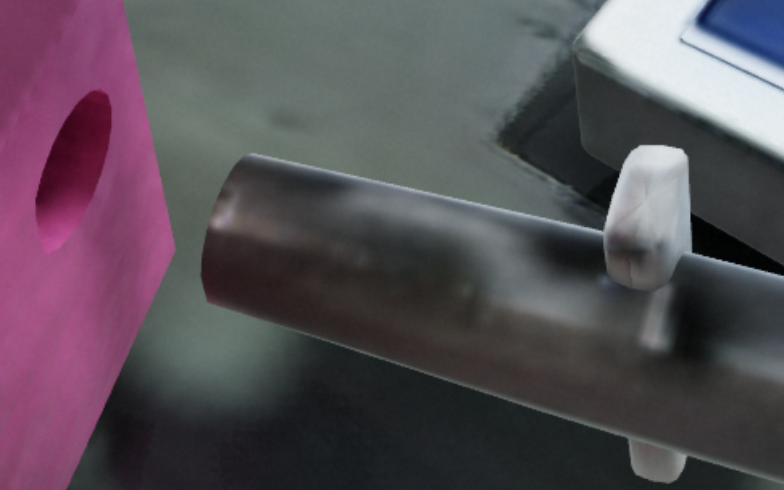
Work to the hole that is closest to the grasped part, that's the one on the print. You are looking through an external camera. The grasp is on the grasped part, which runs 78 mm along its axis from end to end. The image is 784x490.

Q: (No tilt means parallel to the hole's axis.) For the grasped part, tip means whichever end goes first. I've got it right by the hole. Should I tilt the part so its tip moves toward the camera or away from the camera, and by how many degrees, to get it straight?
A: Tip toward the camera, 9.0°

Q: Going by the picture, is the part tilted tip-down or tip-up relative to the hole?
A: tip-down

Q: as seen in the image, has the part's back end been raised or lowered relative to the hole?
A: it's been raised.
